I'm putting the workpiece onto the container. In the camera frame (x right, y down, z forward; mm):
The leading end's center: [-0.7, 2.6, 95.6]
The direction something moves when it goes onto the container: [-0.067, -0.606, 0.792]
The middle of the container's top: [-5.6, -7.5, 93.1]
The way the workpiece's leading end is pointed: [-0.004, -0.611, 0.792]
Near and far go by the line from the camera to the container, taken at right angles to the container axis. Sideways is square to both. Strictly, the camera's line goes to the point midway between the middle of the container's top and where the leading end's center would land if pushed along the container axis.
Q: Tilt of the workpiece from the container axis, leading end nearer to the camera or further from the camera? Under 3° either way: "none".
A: none

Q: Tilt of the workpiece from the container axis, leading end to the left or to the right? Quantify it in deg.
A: right, 4°

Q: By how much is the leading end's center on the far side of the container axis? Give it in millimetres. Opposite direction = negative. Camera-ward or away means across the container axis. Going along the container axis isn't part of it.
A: 9.7

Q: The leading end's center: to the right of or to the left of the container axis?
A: right
